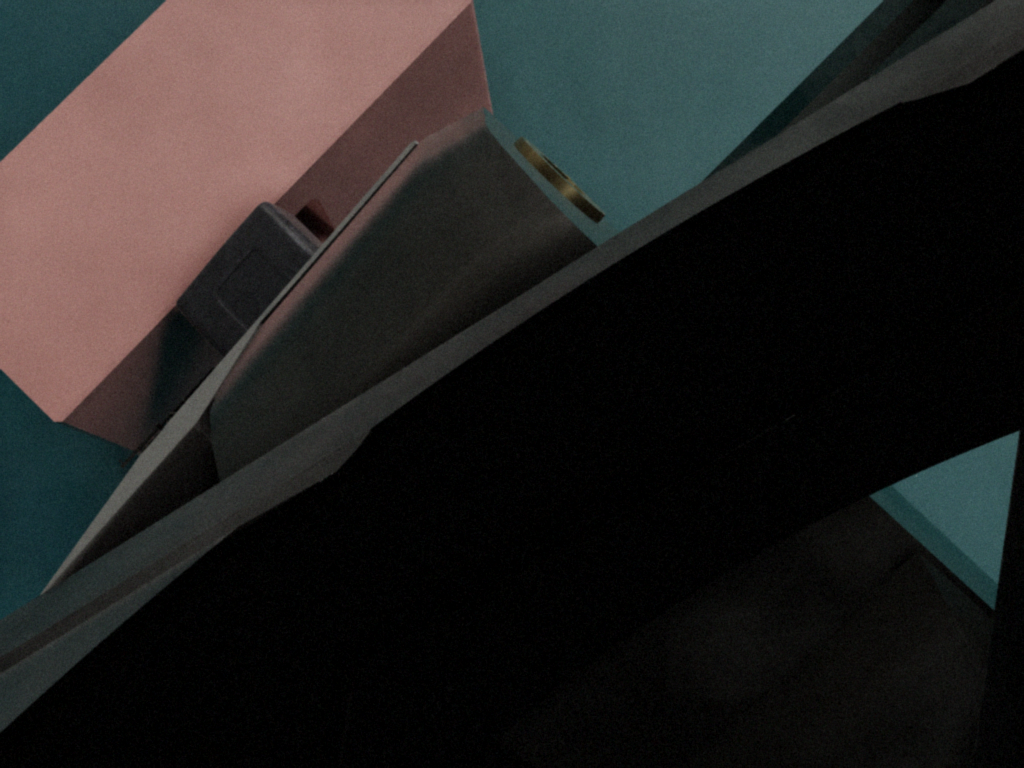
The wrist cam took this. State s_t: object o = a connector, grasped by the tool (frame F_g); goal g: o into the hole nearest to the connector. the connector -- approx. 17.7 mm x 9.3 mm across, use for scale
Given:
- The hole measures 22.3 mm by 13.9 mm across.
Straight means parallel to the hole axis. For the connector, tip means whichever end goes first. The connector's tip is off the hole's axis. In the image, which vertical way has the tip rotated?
Up
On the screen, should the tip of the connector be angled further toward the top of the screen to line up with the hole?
No
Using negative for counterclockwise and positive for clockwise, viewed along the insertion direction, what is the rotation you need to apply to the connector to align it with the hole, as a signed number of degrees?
+14°
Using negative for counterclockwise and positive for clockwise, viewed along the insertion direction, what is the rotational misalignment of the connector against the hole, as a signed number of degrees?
-14°
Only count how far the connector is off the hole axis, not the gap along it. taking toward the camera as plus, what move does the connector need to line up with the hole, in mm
-14 mm
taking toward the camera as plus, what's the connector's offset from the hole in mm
+14 mm
